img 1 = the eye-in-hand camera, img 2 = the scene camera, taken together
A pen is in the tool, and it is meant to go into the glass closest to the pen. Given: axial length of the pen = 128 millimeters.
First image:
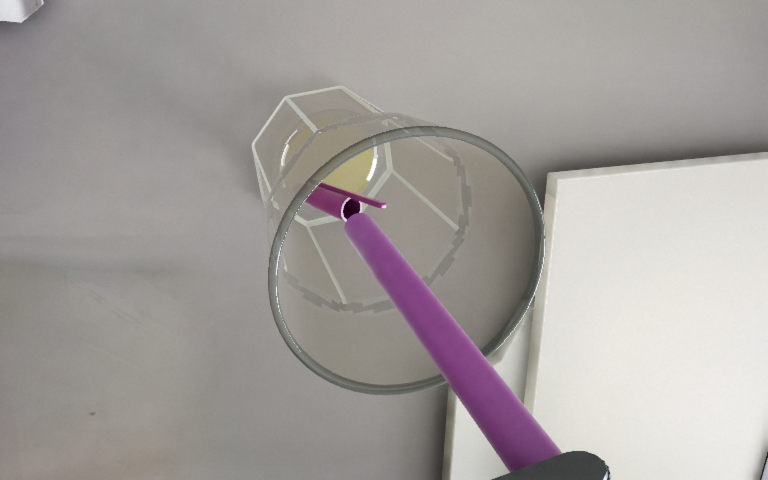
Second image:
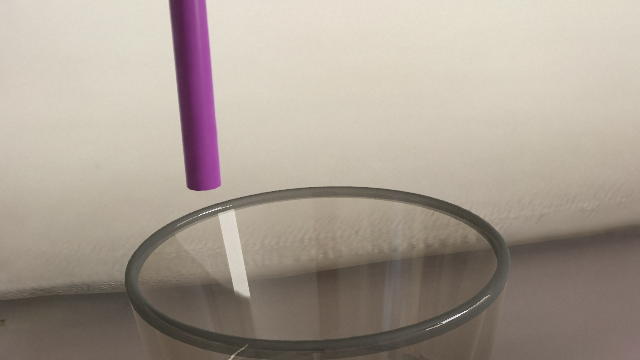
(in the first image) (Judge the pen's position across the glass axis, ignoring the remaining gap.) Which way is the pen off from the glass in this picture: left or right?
left

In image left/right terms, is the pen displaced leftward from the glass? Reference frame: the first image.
Yes

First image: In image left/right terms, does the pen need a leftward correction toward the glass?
No

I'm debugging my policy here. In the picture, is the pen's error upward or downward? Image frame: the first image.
Upward
